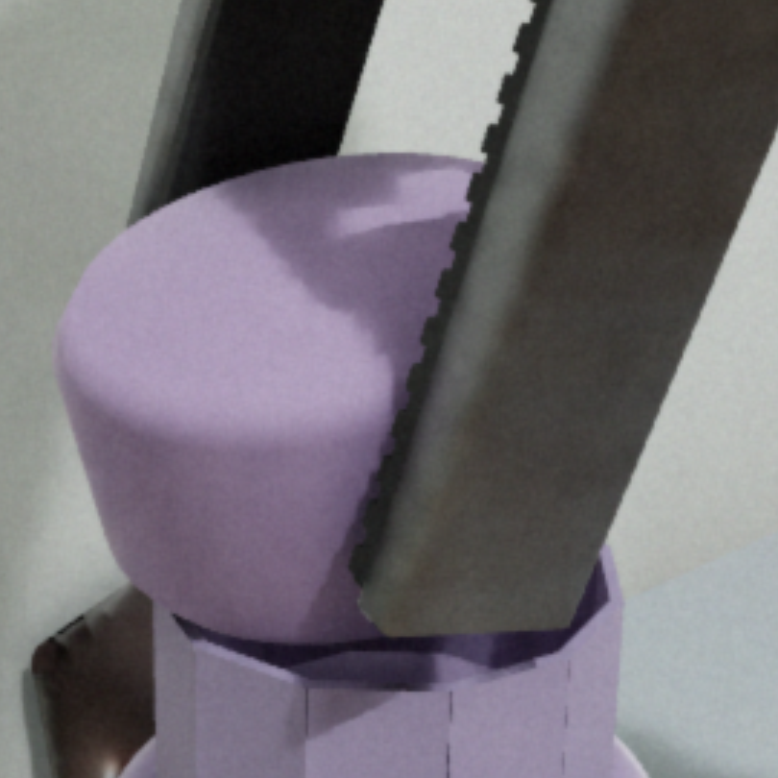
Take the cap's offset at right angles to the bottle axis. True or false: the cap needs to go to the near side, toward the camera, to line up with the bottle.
True

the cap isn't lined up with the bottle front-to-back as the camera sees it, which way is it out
back, away from the camera

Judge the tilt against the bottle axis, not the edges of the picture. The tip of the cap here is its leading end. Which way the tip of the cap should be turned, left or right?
It should be turned to the left.

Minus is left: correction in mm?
3.6 mm

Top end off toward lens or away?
toward
